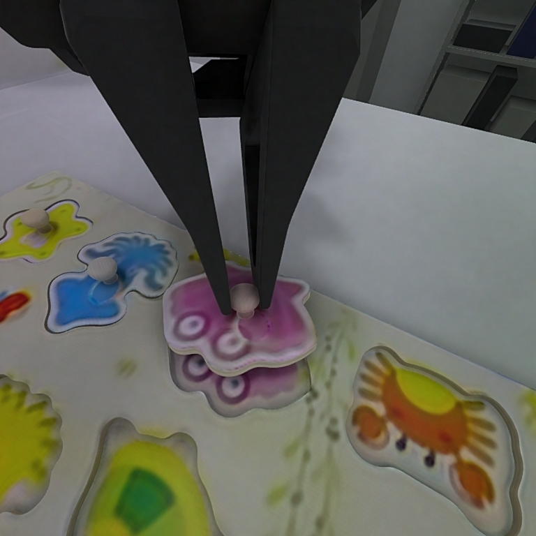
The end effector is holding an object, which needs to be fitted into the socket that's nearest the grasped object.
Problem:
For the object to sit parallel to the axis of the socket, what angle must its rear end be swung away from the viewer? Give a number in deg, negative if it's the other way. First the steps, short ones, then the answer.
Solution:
If it were straight, the object would be seen about 28° from end-on
It's seen about 41° from end-on
Its rear end leans 41 - 28 = 13° away from the viewer, so its lower end points toward the viewer
Answer: -13

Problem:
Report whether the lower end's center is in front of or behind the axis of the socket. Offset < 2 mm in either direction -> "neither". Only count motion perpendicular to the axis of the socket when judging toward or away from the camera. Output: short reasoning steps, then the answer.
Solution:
Lower end at (239, 312), socket at (239, 344)
Gap along the axis ≈ 13.3 mm
Pushed straight in, it lands at (240, 326)
Its miss has a component of 17.1 px away from the viewer
Scale that way ≈ 2.15 px/mm
Offset = 17.1 / 2.15 = 8.0 mm
Answer: Behind

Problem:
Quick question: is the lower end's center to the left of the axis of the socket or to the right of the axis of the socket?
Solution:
Right

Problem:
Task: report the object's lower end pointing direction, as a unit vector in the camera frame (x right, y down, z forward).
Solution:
[0.00, 0.77, 0.64]

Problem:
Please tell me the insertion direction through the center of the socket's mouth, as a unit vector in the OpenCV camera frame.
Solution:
[-0.04, 0.62, 0.78]

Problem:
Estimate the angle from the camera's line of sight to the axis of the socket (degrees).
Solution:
22

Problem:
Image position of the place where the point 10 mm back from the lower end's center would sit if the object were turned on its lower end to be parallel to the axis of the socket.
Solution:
(238, 299)

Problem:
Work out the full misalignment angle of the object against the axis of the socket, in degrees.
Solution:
13

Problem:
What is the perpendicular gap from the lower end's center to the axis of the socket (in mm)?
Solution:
8.1
